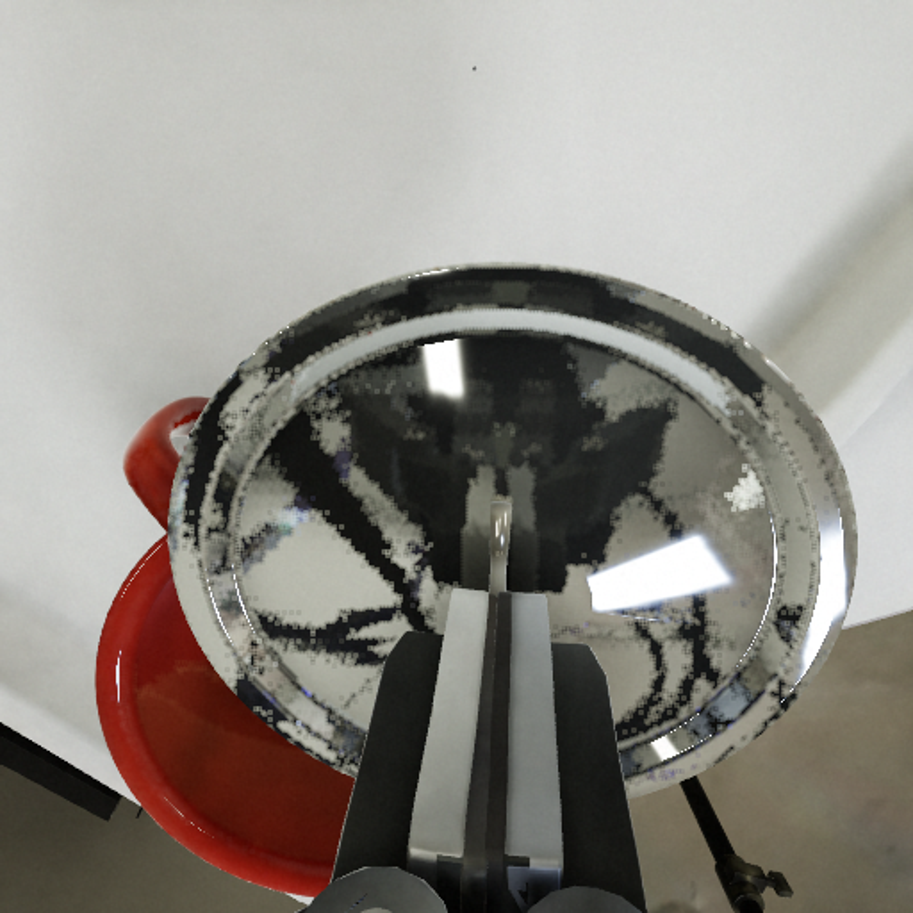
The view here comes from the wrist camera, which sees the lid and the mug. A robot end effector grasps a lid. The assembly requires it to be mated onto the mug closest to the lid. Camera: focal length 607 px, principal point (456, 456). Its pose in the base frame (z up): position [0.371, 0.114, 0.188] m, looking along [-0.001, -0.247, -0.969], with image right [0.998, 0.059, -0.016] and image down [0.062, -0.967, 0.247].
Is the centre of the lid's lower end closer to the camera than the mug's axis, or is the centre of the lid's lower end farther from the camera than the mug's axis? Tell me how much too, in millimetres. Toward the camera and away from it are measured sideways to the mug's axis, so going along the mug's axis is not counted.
closer, 37 mm

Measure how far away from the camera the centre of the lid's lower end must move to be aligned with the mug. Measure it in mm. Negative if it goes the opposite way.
37

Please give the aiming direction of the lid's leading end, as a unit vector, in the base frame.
[0.06, 0.23, -0.97]

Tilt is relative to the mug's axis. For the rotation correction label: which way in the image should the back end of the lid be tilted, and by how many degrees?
Right, 2°

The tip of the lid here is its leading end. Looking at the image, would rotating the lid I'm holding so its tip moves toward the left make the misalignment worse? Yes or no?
No

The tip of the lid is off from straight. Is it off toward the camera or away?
toward

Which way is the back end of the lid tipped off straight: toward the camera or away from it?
The back end is tipped away from the camera.

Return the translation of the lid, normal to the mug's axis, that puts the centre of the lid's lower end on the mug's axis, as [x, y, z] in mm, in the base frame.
[-27.8, -34.2, 0.0]

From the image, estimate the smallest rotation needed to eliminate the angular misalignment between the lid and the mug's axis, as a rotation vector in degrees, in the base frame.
[-13, 3, 0]

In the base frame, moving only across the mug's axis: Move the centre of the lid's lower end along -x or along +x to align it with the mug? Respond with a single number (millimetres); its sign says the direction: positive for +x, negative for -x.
-28

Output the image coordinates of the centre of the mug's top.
(334, 714)

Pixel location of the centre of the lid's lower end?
(496, 589)

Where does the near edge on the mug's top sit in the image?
(365, 485)

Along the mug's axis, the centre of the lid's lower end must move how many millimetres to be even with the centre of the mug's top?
12 mm

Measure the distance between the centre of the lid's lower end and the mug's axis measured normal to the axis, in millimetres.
44 mm
